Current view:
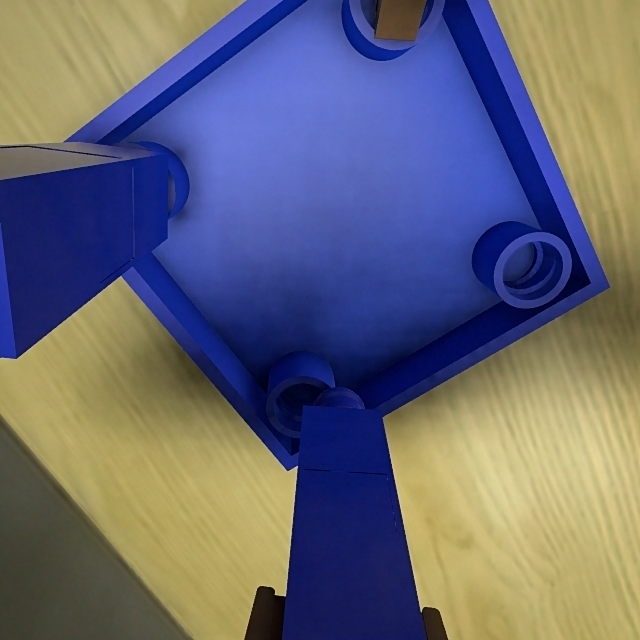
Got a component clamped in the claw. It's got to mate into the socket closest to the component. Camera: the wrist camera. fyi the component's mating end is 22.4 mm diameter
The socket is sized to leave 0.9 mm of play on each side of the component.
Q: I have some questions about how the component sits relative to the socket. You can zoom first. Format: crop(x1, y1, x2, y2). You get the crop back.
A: crop(210, 340, 430, 560)
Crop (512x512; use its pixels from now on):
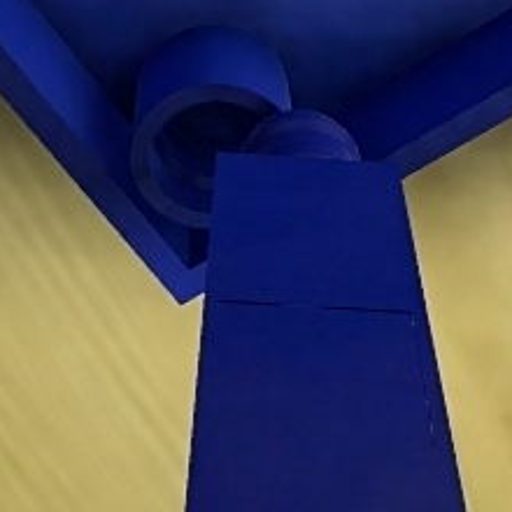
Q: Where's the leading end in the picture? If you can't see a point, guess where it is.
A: (298, 154)
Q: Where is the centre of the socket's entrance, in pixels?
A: (214, 158)
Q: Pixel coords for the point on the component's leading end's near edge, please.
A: (294, 106)
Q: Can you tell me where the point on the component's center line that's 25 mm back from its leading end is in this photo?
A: (301, 234)
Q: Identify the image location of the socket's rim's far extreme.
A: (221, 213)
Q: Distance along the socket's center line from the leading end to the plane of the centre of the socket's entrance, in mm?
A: 0.8 mm
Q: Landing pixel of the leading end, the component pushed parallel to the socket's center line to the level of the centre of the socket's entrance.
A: (297, 152)
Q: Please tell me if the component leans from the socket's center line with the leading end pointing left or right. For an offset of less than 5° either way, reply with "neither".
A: neither
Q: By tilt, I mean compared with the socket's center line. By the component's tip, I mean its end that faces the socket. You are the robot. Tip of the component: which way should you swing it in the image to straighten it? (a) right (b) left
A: b
